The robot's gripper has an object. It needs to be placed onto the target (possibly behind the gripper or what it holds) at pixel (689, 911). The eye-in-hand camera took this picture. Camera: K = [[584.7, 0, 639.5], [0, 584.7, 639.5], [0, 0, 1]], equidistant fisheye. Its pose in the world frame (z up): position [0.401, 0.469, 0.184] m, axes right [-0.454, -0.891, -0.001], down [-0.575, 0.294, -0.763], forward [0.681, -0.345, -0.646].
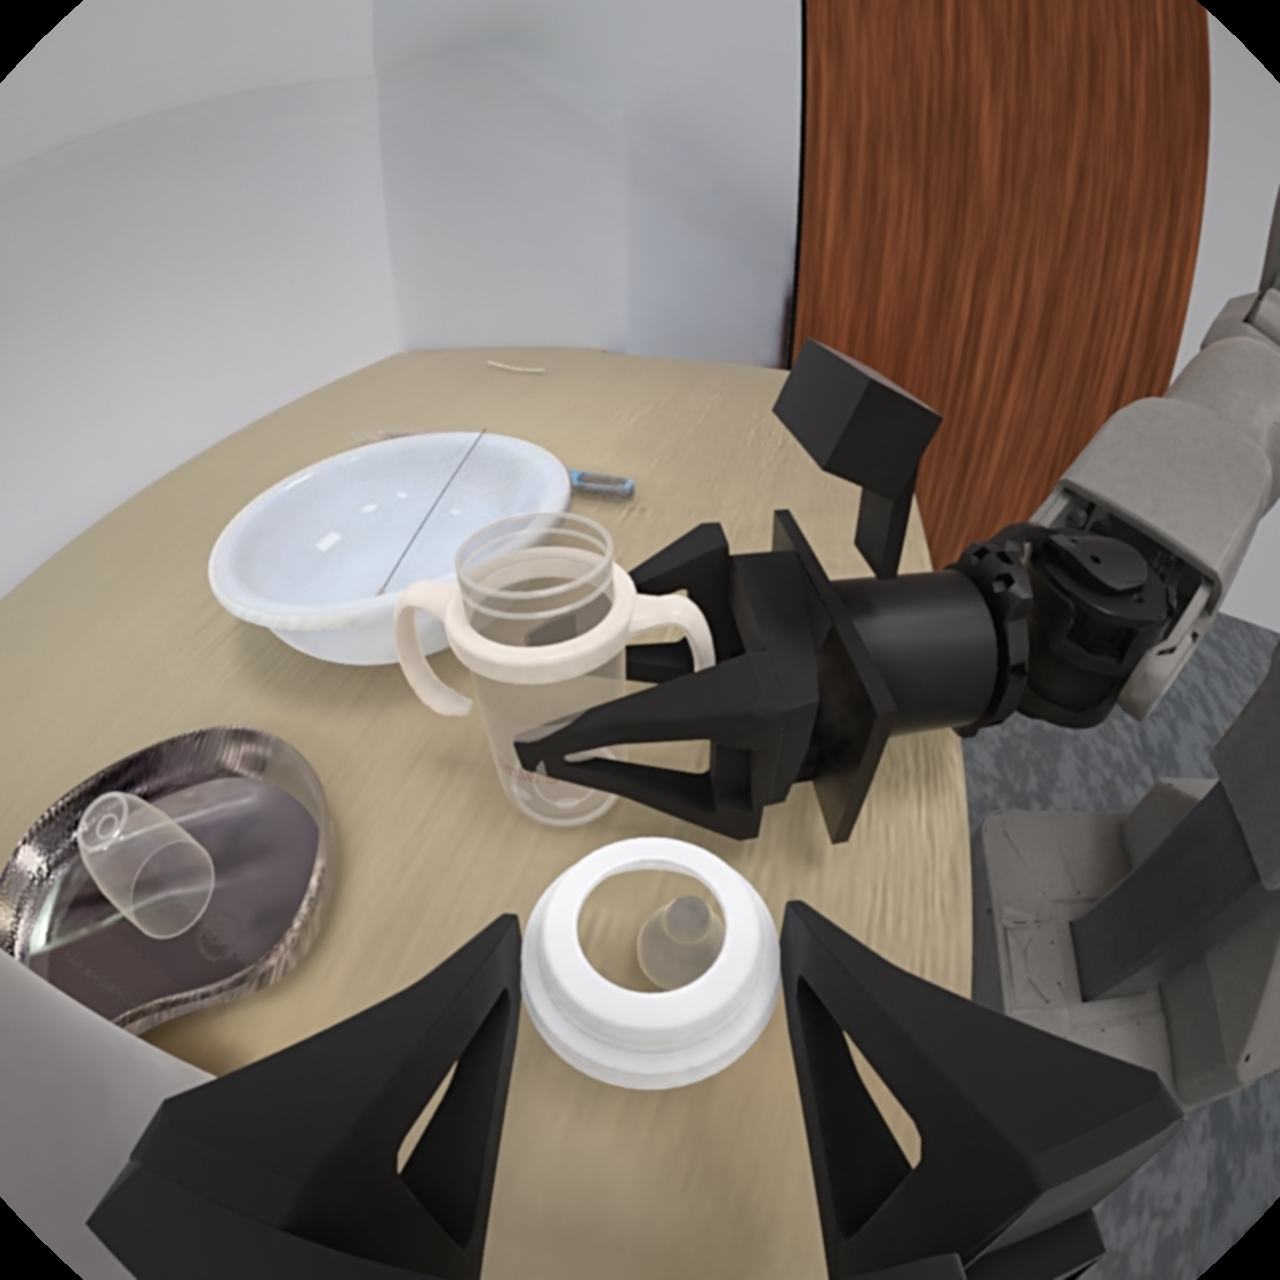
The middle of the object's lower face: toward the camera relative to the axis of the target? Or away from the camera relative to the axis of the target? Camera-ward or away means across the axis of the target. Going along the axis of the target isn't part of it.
toward
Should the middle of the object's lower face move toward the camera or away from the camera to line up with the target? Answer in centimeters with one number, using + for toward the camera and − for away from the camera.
-2.04
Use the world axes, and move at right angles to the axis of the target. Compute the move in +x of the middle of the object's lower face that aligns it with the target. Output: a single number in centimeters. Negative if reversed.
1.27
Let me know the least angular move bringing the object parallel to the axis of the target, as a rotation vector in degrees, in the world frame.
[0, -1, 0]
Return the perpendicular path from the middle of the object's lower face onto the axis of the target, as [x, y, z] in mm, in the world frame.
[12.7, -17.4, 0.0]
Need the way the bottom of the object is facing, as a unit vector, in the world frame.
[-0.01, 0.00, -1.00]
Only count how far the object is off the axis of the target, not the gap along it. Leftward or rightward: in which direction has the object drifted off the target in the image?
Leftward
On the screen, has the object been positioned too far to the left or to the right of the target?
It has been positioned too far to the left.
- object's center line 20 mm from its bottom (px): (651, 931)
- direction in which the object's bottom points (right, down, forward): [0.00, 0.77, 0.64]
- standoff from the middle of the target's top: 1.61 cm
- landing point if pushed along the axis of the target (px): (649, 987)
